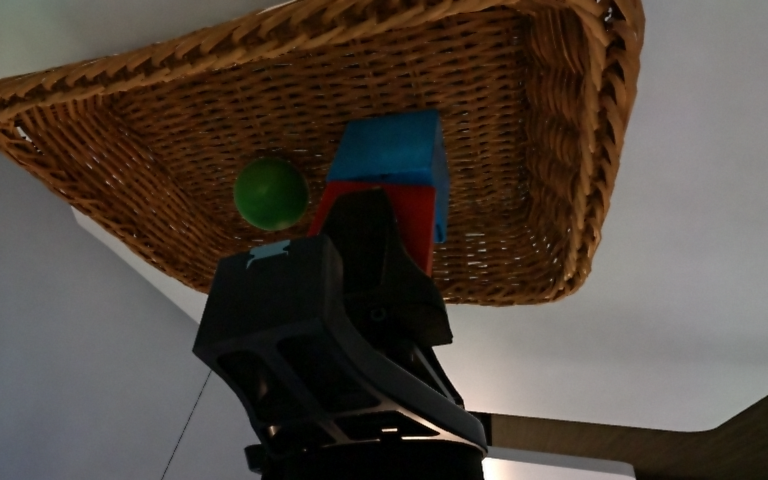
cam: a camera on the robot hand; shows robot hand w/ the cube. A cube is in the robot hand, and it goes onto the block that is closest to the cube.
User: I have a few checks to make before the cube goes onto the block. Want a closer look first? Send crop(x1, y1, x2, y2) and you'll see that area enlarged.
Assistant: crop(250, 60, 470, 280)
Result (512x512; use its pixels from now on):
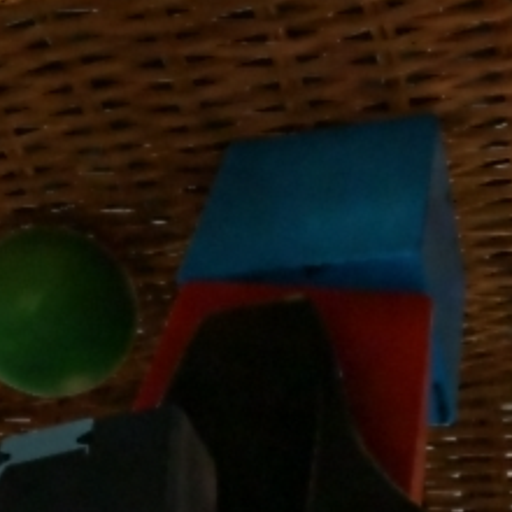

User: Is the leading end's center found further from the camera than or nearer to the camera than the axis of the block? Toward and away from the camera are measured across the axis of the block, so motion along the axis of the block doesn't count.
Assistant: further

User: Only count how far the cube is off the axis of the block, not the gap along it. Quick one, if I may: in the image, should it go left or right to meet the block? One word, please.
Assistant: right

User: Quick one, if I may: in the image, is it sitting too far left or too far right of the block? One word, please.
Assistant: left

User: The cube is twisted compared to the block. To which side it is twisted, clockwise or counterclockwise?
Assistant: Clockwise

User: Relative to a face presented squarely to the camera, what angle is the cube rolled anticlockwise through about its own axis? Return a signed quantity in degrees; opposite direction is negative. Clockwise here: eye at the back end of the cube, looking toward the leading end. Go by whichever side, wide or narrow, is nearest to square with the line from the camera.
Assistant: 13
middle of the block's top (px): [323, 357]
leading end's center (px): [314, 371]
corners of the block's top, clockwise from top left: [172, 279], [420, 252], [457, 427], [249, 436]
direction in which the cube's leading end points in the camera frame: [0.16, -0.76, 0.63]
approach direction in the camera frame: [0.16, -0.76, 0.63]
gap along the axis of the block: 1.5 mm
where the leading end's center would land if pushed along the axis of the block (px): [315, 366]
